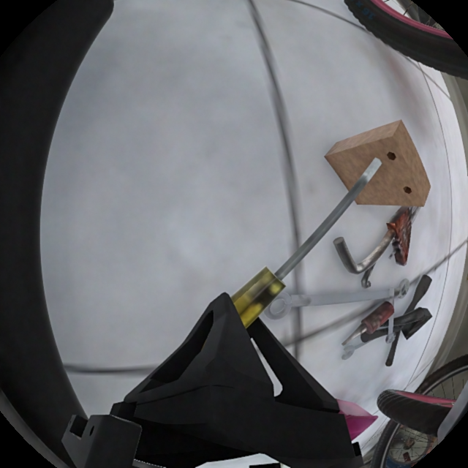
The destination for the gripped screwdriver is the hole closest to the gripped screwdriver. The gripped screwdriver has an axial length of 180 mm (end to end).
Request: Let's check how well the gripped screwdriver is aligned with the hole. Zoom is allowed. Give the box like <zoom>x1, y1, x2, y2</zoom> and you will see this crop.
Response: <zoom>330, 100, 430, 200</zoom>
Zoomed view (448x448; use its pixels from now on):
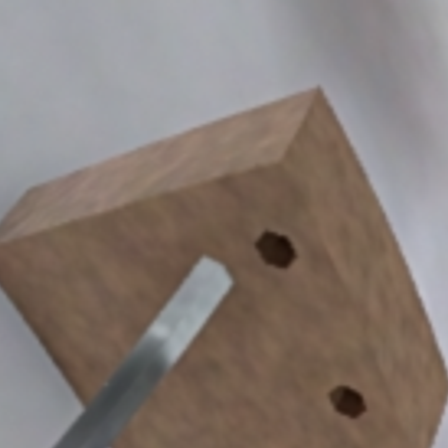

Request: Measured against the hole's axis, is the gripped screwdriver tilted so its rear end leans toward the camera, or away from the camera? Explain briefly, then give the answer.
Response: If it were straight, the gripped screwdriver would be seen about 45° from end-on
It's seen about 51° from end-on
Its rear end leans 51 - 45 = 6° away from the camera, so its leading end points toward the camera
Final answer: Away

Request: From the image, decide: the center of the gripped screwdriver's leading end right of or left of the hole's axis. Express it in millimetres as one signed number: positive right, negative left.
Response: -6.4

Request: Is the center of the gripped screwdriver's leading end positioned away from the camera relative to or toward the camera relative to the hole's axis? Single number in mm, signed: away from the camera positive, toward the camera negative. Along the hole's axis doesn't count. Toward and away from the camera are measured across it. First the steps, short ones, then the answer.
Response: Leading end at [214, 273], hole at [276, 250]
Gap along the axis ≈ 19.9 mm
Pushed straight in, it lands at [256, 202]
Its miss has a component of 28.2 px toward the camera
Scale that way ≈ 4.48 px/mm
Offset = 28.2 / 4.48 = 6.3 mm
Final answer: -6.3

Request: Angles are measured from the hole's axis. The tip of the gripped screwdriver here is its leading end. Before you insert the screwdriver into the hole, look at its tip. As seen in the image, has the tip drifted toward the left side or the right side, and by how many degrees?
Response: The right side, 3 degrees

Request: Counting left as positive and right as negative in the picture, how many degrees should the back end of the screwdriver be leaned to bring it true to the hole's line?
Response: -3°
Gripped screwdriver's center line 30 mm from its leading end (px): [112, 412]
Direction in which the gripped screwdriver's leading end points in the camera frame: [0.69, -0.72, -0.07]
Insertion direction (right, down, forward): [0.68, -0.73, 0.06]
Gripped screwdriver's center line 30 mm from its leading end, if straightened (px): [128, 408]
